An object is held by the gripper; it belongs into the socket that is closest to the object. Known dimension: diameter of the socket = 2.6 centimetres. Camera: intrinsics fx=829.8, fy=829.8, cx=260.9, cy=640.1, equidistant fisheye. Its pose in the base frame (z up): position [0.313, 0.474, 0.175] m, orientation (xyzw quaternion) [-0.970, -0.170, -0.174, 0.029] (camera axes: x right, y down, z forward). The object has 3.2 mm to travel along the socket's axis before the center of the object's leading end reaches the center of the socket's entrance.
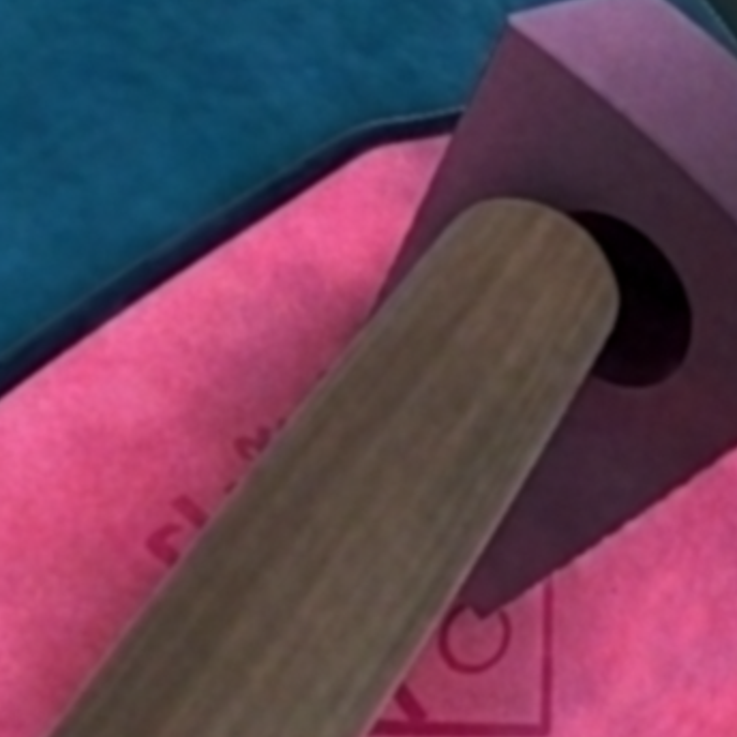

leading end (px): (535, 270)
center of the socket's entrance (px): (605, 301)
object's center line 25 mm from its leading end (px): (453, 388)
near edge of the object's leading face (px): (590, 227)
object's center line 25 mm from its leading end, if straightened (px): (414, 351)
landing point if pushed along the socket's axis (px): (548, 261)
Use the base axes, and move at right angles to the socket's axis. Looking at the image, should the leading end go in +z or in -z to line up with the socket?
+z
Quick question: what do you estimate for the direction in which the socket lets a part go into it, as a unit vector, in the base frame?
[0.53, 0.85, 0.00]
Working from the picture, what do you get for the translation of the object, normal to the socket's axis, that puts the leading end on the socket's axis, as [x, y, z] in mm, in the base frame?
[7.0, -4.4, 4.9]
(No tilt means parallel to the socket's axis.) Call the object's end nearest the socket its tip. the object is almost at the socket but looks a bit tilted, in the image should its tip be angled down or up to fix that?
its tip should be angled down.
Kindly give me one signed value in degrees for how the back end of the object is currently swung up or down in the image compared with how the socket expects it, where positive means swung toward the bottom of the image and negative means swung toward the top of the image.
+14°
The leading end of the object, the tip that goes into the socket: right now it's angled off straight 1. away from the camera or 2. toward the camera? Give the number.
1
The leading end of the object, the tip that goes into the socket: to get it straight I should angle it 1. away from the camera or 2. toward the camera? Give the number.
2
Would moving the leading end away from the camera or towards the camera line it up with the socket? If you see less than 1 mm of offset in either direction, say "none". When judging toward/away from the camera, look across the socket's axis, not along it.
towards
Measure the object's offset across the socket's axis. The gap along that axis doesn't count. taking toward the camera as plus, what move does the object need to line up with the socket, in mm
+4.1 mm
